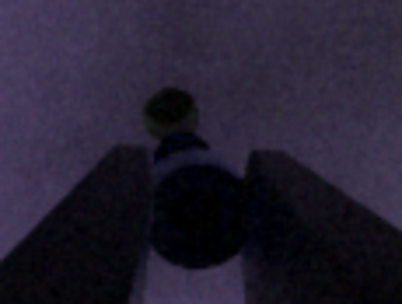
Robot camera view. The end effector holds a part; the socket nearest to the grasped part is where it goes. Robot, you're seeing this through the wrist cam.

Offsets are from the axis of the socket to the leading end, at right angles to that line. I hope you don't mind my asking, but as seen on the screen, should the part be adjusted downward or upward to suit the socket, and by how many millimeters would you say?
Upward, 3 mm
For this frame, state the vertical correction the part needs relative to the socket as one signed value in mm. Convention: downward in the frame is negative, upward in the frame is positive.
+3 mm
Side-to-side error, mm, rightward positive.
1 mm
